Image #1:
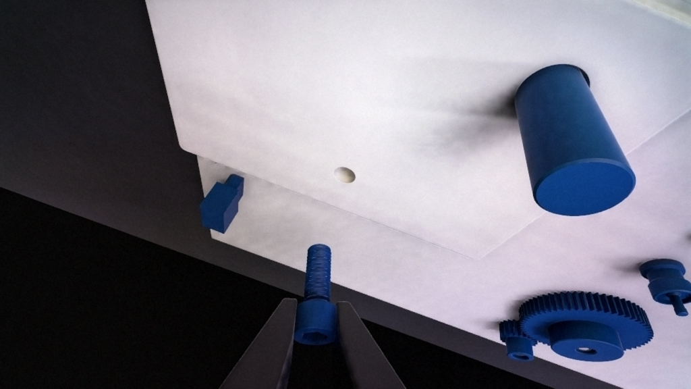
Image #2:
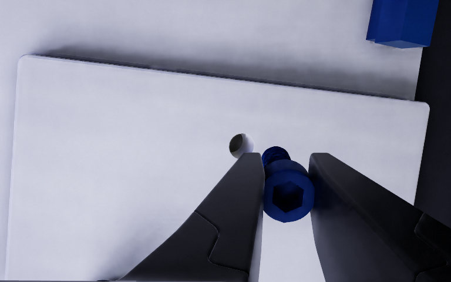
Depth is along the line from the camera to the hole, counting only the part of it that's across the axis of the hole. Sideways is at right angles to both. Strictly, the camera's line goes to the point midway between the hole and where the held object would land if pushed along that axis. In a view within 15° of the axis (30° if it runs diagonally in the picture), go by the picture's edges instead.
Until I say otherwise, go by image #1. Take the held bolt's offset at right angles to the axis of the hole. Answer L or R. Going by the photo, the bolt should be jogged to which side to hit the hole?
L
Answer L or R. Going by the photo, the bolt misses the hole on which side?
R
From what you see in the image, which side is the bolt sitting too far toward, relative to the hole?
The right
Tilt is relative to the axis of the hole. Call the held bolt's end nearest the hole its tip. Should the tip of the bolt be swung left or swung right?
It should be swung right.
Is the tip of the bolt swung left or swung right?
It's swung left.
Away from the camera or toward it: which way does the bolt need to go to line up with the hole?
toward
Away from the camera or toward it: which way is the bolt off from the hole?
away
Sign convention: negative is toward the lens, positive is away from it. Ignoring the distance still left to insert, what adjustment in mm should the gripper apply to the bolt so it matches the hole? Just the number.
-1.7
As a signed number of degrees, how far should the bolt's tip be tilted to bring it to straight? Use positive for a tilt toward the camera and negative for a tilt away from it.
+7°
